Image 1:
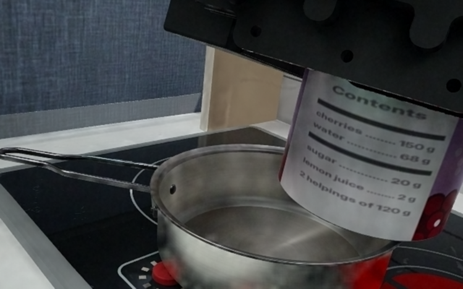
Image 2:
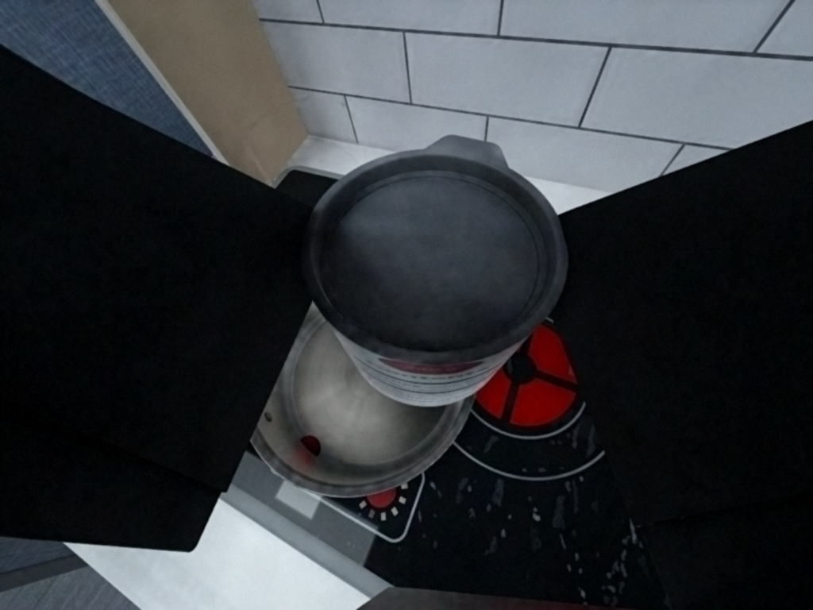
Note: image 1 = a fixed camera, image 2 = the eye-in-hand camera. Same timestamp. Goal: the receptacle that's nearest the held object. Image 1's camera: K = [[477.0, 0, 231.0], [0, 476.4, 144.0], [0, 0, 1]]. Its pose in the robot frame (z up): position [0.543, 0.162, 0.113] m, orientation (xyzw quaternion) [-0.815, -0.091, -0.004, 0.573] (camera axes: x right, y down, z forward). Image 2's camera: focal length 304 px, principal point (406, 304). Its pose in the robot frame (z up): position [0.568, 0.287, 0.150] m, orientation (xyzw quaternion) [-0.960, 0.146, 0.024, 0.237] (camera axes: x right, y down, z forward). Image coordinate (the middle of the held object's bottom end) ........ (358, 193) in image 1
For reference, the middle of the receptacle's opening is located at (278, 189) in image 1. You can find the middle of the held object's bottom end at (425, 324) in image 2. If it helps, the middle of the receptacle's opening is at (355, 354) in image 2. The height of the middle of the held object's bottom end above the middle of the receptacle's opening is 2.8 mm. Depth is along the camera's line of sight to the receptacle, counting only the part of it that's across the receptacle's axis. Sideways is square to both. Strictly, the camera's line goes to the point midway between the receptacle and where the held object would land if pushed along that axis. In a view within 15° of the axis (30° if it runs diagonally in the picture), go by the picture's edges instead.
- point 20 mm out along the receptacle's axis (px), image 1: (285, 141)
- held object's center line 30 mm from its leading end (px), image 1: (382, 121)
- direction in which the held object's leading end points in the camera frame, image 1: [-0.19, 0.91, 0.37]
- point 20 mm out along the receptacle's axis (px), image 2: (340, 336)
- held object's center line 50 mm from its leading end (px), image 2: (431, 247)
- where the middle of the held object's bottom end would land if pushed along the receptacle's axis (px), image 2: (426, 327)
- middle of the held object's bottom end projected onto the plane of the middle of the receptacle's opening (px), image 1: (357, 200)

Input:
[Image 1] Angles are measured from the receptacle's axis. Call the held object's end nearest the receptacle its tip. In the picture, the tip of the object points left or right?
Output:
left

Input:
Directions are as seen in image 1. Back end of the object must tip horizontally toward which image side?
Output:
Left

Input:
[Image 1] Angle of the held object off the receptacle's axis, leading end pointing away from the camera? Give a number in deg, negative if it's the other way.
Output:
1

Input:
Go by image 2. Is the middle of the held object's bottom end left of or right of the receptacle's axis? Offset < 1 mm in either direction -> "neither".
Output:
right

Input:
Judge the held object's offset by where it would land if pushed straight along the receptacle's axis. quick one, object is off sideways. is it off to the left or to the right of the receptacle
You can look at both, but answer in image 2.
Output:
to the right
